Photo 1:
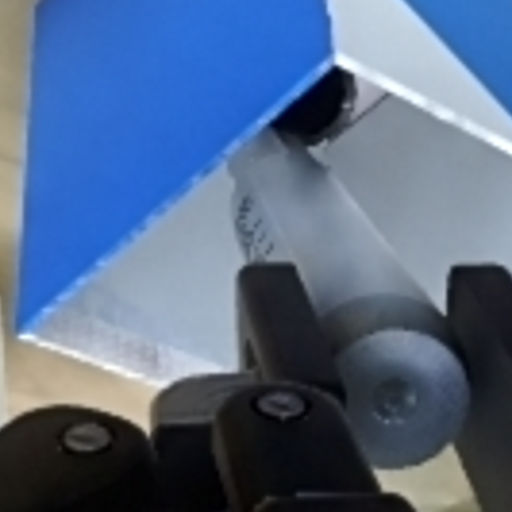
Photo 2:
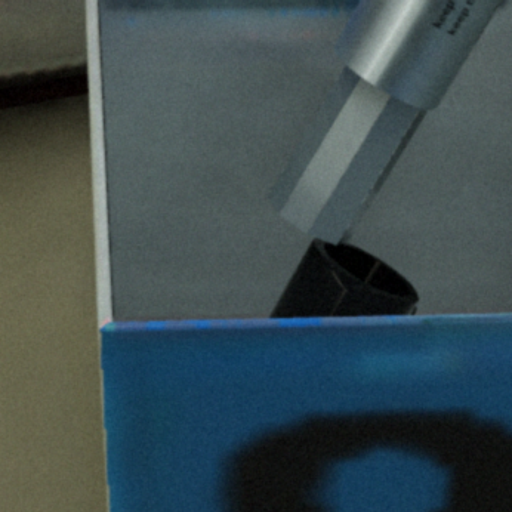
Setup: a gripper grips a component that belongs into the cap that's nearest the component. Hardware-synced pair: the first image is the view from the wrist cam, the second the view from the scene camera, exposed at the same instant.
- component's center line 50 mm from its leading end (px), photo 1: [306, 230]
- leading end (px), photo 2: [307, 218]
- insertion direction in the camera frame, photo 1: [0.02, -0.17, 0.98]
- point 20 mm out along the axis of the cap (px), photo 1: [313, 107]
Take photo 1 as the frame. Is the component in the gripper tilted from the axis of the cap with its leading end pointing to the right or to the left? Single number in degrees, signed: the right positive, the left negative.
-2
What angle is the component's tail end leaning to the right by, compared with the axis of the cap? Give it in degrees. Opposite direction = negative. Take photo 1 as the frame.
2
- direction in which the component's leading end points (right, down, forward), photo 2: [-0.51, 0.80, 0.31]
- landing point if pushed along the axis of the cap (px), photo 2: [295, 240]
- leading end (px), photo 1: [267, 165]
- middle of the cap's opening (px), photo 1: [301, 93]
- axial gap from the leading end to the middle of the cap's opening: 4.5 mm
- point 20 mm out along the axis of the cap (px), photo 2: [421, 175]
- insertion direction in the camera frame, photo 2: [-0.50, 0.82, 0.27]
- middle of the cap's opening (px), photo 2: [366, 268]
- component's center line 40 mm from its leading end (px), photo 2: [422, 27]
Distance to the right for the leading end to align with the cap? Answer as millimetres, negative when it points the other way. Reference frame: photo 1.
7.0
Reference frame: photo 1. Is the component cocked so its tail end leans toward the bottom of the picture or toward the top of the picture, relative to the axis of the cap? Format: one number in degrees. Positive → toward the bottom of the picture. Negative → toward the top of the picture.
1
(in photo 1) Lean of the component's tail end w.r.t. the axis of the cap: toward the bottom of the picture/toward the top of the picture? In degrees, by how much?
down, 1°
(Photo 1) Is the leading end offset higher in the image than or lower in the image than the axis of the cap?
lower
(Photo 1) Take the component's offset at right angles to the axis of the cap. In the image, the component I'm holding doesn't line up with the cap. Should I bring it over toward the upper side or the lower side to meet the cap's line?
upper
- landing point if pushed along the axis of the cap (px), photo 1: [265, 161]
